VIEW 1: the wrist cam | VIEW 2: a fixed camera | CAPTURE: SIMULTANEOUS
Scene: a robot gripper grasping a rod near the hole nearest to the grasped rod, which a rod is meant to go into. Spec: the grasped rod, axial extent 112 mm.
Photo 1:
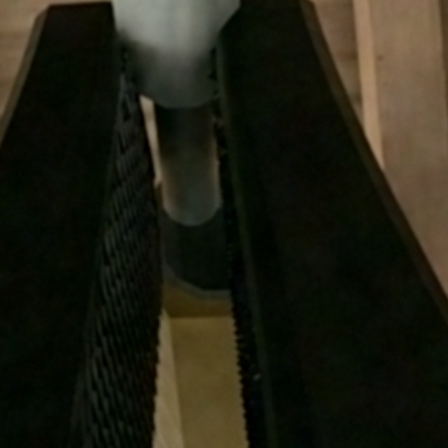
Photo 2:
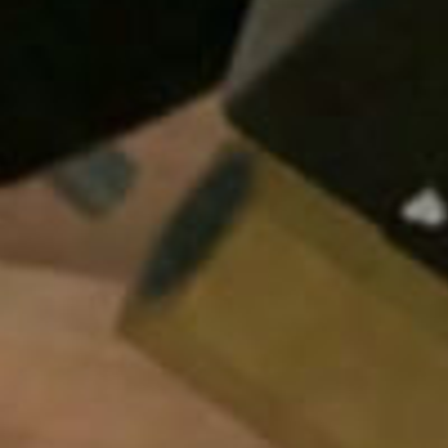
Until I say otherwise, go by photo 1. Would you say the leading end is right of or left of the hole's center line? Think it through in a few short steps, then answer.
Leading end at (191, 201), hole at (217, 238)
Gap along the axis ≈ 6.0 mm
Pushed straight in, it lands at (194, 238)
Its miss has a component of 22.9 px left
Scale that way ≈ 11.34 px/mm
Offset = 22.9 / 11.34 = 2.0 mm
Answer: Left

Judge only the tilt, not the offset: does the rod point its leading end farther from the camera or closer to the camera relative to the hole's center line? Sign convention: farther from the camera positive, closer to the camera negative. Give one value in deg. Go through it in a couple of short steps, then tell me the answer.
Leading end at (191, 201)
20 mm back along its center line: (182, 75)
If it were straight, that would be at (180, 51)
The difference has a component of 22.8 px closer to the camera
At about 10.92 px/mm, that's 22.8 / 10.92 = 2.1 mm
Its tail end leans asin(2.1 / 20) = 6° that way, so its leading end points farther from the camera
Answer: +6
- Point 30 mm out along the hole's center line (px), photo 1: (206, 15)
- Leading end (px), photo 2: (113, 193)
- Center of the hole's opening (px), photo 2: (196, 225)
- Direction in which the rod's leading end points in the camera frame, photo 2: [0.71, 0.61, 0.34]
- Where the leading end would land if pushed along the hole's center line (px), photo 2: (189, 247)
